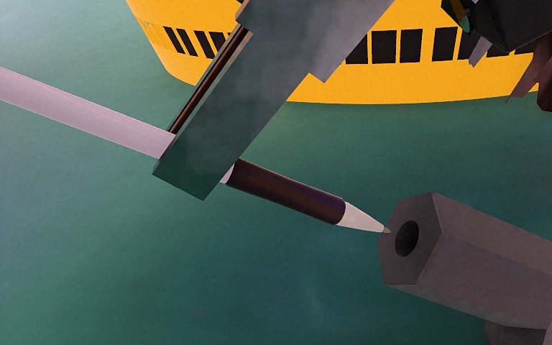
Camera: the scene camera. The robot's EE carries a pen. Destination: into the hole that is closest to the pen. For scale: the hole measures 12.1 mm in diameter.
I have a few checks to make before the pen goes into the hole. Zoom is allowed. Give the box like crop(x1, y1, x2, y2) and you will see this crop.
crop(310, 180, 440, 310)
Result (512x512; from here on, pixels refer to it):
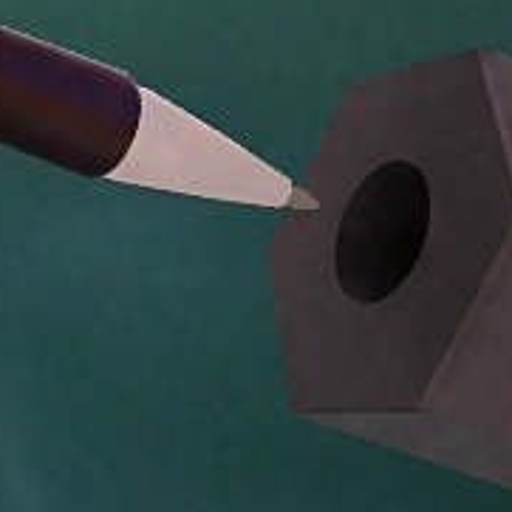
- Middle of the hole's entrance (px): (380, 231)
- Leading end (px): (316, 205)
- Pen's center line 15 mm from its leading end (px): (166, 148)
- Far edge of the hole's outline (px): (342, 216)
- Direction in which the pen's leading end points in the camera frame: [0.89, 0.35, 0.29]
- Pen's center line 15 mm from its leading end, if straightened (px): (165, 148)

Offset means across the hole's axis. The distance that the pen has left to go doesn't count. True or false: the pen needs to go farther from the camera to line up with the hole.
False

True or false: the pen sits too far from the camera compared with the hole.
True
